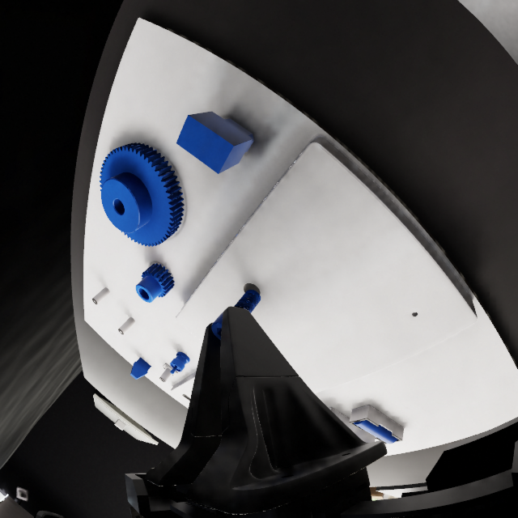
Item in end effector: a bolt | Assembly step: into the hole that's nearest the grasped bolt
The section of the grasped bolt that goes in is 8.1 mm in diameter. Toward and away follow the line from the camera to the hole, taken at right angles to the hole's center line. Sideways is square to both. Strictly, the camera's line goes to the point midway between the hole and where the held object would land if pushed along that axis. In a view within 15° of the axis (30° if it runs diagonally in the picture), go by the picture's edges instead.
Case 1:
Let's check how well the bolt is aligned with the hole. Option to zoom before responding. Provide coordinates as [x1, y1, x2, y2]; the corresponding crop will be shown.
[210, 240, 310, 340]
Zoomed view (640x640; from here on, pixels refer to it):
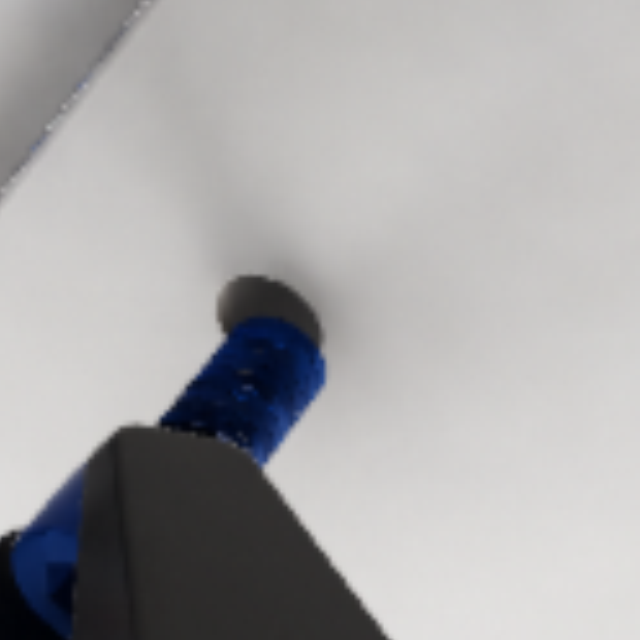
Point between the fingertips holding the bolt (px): (112, 503)
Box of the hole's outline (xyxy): [215, 277, 320, 368]
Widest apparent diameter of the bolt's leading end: 107 px
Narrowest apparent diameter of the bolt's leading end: 71 px
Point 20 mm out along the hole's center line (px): (152, 497)
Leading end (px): (279, 356)
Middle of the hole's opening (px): (267, 323)
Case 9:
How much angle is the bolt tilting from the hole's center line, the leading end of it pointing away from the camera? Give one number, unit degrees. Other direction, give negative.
0
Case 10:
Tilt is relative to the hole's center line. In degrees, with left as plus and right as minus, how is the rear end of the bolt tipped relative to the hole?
+4°
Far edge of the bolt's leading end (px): (260, 385)
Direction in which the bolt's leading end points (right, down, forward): [0.44, -0.49, 0.75]
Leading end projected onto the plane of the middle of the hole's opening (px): (290, 339)
